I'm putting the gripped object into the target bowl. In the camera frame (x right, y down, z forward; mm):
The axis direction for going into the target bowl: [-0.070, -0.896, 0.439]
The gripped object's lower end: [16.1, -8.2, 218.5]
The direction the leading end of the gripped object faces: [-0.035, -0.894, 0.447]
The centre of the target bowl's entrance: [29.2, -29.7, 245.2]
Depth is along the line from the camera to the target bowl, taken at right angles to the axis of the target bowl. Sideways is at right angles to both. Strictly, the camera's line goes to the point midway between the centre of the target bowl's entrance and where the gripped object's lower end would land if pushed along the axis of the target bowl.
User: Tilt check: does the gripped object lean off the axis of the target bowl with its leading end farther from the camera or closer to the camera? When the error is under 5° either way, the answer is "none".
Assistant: none

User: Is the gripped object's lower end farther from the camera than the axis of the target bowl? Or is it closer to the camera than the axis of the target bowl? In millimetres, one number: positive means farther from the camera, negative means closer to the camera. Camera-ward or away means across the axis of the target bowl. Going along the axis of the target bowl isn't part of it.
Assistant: -16.7

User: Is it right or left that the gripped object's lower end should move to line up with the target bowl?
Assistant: right

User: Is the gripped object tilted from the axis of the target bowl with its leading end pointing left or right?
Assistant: right
